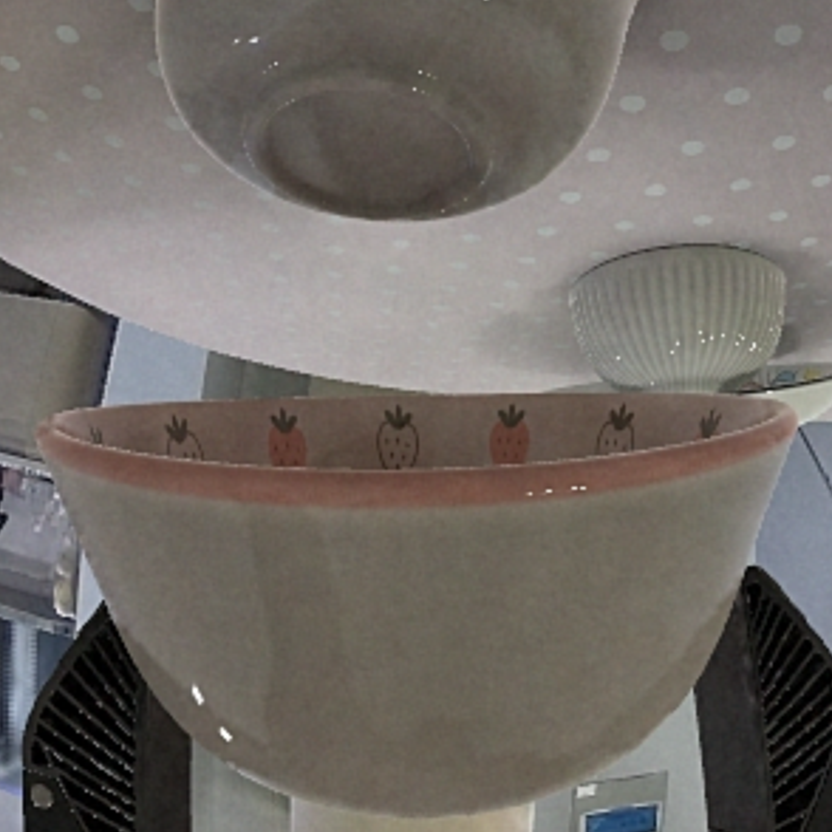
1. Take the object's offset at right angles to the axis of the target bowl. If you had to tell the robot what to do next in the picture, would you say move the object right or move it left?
I'd say move it left.
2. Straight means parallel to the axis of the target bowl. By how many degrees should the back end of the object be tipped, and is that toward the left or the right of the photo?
6°, toward the left.
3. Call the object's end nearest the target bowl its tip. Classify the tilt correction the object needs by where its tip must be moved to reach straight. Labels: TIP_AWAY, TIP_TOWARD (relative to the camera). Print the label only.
TIP_AWAY
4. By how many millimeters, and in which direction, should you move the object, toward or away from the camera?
3.0 mm toward the camera
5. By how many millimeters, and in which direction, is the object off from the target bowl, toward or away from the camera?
3.0 mm away from the camera
